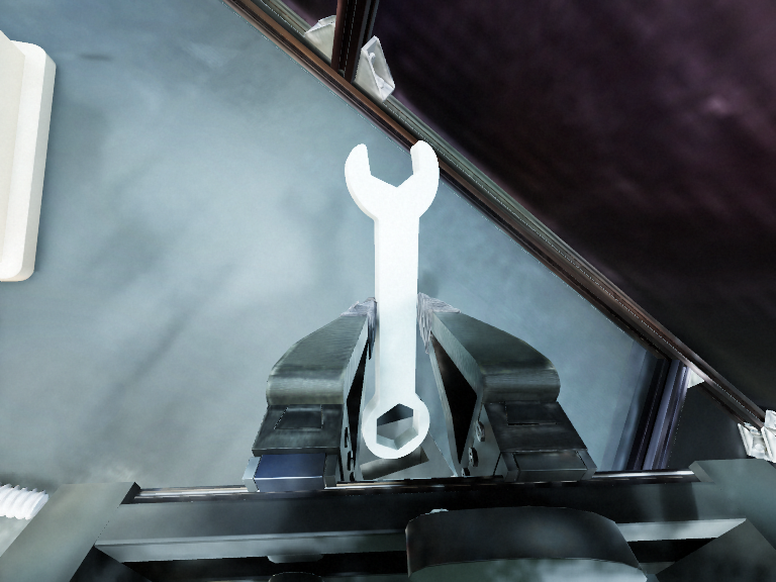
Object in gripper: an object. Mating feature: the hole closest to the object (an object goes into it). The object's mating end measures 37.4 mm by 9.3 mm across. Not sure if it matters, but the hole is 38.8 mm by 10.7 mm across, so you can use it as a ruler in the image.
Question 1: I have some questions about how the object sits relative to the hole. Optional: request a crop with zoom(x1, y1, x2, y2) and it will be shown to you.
zoom(200, 232, 550, 582)
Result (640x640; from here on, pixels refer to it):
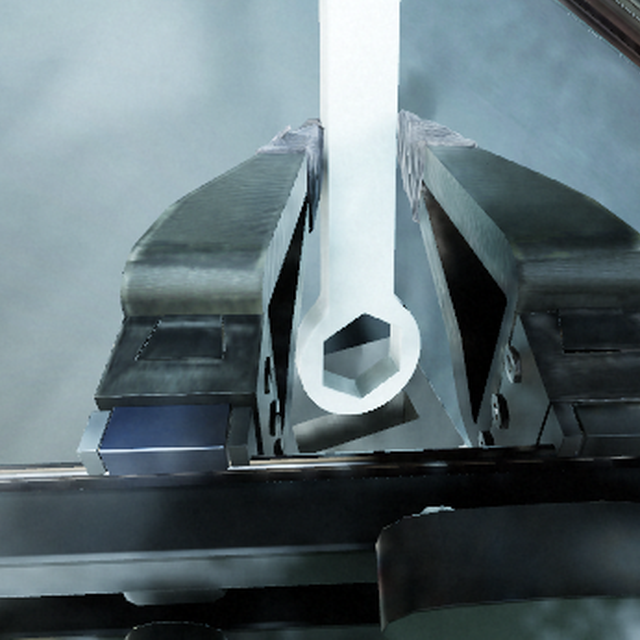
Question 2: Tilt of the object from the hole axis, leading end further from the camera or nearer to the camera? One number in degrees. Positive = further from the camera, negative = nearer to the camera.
-11
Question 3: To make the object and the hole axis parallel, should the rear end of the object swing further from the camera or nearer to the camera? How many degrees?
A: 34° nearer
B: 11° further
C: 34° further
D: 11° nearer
D
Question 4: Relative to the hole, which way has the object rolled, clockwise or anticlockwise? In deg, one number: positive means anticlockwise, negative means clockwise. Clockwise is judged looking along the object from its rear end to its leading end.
-2
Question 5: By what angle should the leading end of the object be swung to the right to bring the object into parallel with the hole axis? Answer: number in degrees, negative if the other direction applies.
0
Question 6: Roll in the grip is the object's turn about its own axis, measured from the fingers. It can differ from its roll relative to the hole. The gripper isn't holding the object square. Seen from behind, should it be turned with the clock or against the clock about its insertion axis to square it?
It should be turned with the clock.
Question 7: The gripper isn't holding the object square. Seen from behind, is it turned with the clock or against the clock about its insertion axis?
It's turned against the clock.
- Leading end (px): (357, 402)
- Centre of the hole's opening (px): (356, 422)
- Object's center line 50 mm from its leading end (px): (358, 249)
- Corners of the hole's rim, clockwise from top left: (291, 426), (405, 390), (420, 418), (300, 458)
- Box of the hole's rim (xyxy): [291, 390, 420, 458]
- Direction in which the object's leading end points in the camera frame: [0.00, 0.99, 0.17]
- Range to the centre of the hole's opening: 18.9 cm
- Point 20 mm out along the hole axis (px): (357, 373)
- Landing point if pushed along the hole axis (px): (357, 422)
